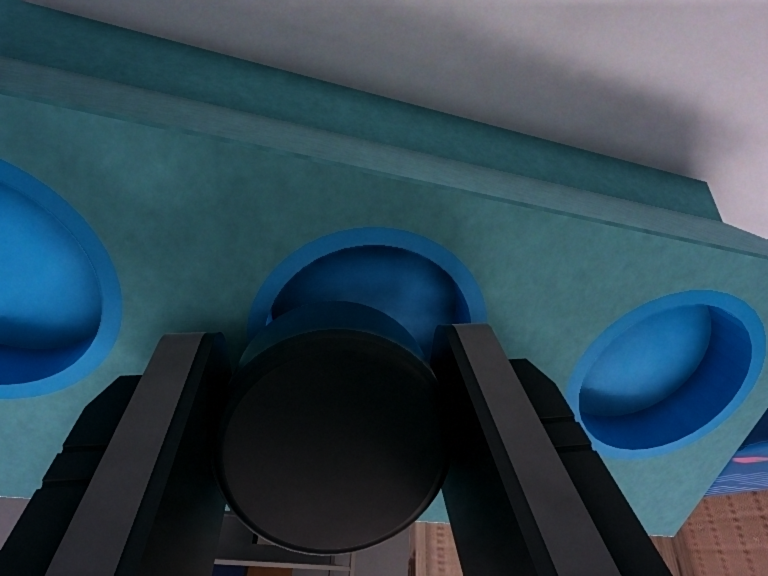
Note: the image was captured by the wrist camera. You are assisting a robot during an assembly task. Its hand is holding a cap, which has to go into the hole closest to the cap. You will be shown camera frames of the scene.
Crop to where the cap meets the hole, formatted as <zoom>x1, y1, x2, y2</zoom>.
<zoom>60, 106, 530, 576</zoom>
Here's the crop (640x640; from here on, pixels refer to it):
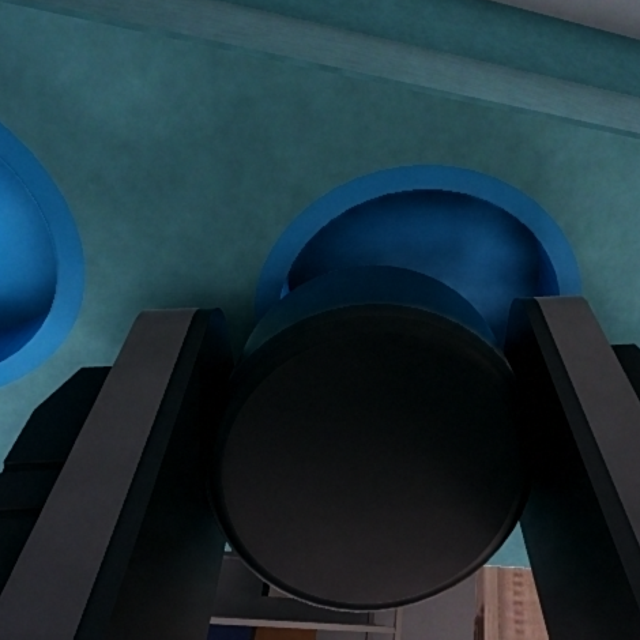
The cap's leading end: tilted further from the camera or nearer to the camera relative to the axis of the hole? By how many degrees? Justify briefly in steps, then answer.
If it were straight, the cap would be seen about 39° from end-on
It's seen about 25° from end-on
Its back end leans 39 - 25 = 14° nearer to the camera, so its leading end points further from the camera
Answer: 14° further
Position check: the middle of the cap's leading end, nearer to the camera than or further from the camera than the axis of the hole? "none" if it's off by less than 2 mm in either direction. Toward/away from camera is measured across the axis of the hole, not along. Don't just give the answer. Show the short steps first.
Leading end at (373, 394), hole at (422, 321)
Gap along the axis ≈ 5.8 mm
Pushed straight in, it lands at (372, 364)
Its miss has a component of 37.9 px further from the camera
Scale that way ≈ 6.86 px/mm
Offset = 37.9 / 6.86 = 5.5 mm
Answer: further
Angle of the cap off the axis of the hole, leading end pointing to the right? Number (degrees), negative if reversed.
-1
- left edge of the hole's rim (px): (280, 335)
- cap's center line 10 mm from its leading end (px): (374, 438)
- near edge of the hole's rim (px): (414, 189)
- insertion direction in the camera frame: [-0.11, -0.43, 0.89]
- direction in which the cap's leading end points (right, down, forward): [-0.11, -0.19, 0.97]
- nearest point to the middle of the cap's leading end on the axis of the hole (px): (427, 349)
